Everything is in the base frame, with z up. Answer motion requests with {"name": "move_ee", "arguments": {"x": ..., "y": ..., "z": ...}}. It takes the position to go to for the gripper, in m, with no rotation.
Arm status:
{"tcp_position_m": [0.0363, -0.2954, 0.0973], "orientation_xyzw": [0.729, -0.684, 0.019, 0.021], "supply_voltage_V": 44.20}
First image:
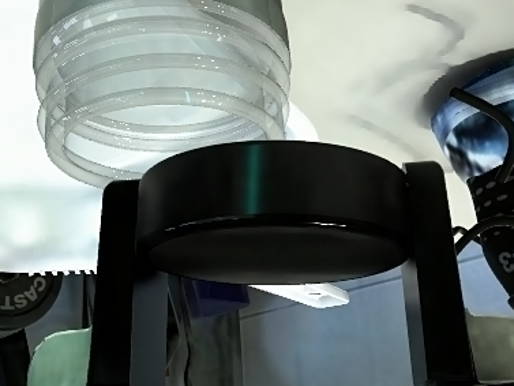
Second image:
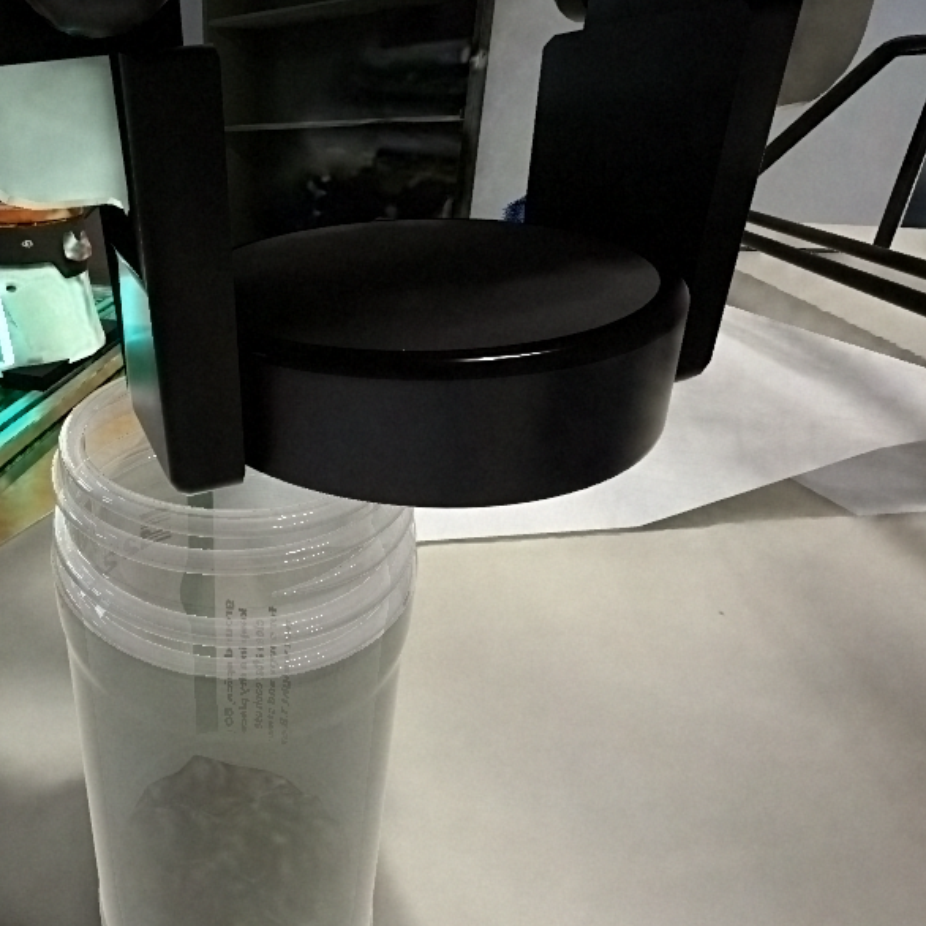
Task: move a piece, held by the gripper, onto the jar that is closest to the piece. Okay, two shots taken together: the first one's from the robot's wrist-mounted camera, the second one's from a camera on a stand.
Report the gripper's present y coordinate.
-0.2954

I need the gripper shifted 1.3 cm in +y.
{"name": "move_ee", "arguments": {"x": 0.0363, "y": -0.2824, "z": 0.0973}}

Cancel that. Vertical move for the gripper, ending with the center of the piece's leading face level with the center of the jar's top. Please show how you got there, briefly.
Now at [0.0363, -0.2954, 0.0973]
Move by [0.0000, 0.0000, -0.0066]
x: 0.0363 + 0.0000 = 0.0363
y: -0.2954 + 0.0000 = -0.2954
z: 0.0973 - 0.0066 = 0.0907
Answer: {"name": "move_ee", "arguments": {"x": 0.0363, "y": -0.2954, "z": 0.0907}}
